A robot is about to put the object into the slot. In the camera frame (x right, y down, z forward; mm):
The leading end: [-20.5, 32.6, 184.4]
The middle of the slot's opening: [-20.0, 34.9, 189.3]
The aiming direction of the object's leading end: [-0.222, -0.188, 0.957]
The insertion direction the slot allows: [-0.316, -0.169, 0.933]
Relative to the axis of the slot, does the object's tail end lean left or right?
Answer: Left

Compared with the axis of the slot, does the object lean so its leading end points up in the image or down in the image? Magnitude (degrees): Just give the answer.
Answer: Up, 1°

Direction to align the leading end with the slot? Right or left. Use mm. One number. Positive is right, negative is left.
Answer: +1.9

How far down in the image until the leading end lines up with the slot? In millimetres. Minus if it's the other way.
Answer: +3.2
